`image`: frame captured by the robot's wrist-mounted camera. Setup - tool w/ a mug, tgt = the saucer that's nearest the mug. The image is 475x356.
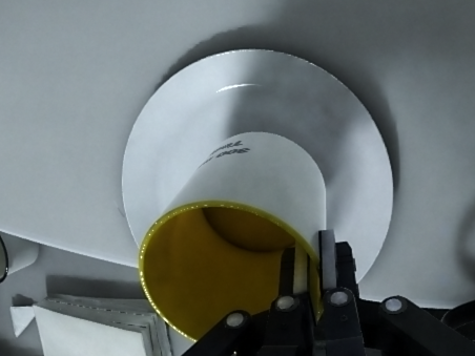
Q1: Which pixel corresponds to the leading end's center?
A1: [260, 193]

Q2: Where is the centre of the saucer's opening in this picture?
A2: [248, 194]

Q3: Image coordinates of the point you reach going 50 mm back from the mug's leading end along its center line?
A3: [246, 234]

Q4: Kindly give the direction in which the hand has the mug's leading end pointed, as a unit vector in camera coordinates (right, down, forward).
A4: [0.00, -0.34, 0.94]

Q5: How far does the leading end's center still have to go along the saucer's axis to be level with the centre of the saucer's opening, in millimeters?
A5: 14.1 mm

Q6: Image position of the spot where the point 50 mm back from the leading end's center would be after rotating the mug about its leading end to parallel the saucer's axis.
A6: [240, 210]

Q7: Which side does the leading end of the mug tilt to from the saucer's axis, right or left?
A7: Left

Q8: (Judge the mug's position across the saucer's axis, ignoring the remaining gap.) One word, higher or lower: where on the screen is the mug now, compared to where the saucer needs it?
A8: higher

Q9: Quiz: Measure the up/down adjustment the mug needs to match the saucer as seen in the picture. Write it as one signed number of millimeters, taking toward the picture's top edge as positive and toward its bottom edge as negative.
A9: -4.0 mm

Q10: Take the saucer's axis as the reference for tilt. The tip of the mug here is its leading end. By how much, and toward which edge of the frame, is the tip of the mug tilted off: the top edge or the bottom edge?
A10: 15° toward the top edge

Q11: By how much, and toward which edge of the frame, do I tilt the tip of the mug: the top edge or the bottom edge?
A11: 15° toward the bottom edge
